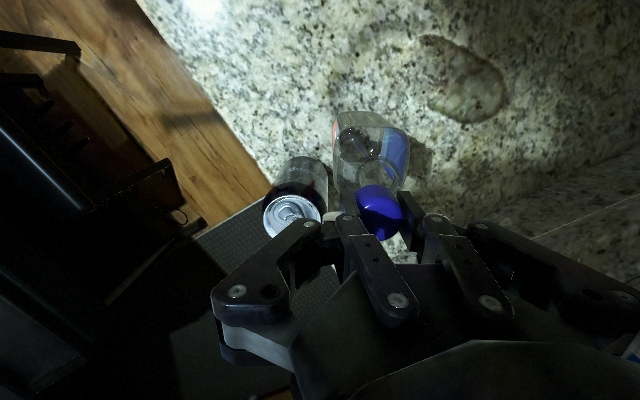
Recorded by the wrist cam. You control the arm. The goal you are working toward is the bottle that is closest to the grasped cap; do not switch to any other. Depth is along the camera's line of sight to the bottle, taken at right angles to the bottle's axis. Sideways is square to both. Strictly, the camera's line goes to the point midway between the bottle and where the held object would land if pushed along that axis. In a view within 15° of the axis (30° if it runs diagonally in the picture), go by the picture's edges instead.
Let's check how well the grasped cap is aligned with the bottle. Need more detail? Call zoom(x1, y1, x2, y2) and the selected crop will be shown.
zoom(320, 150, 440, 270)
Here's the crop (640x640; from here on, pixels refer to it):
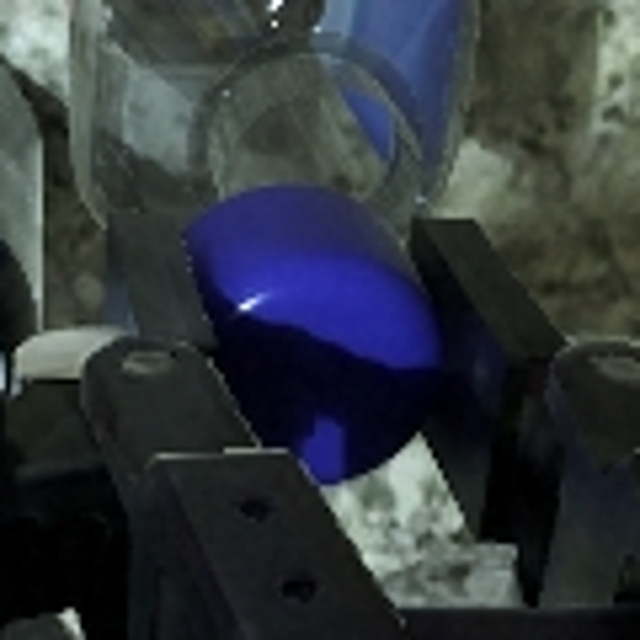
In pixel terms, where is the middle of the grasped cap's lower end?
[279, 300]
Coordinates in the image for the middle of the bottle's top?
[322, 185]
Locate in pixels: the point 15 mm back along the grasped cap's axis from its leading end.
[304, 367]
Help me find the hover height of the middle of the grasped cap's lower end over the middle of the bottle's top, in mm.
13.3
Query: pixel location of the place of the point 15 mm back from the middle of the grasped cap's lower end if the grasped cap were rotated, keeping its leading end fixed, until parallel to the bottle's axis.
[298, 358]
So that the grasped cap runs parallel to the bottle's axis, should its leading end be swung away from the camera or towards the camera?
away
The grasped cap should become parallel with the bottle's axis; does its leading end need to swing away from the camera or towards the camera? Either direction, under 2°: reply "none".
away
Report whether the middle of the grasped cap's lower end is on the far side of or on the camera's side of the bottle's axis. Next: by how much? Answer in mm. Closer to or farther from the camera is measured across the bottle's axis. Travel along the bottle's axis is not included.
6.1 mm to the far side
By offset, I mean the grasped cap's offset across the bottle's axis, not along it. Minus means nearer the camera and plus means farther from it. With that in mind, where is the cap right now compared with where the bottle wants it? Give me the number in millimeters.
+6.1 mm
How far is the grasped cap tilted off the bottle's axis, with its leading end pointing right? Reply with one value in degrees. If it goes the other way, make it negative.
-1
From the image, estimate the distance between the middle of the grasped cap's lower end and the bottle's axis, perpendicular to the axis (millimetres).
11.8
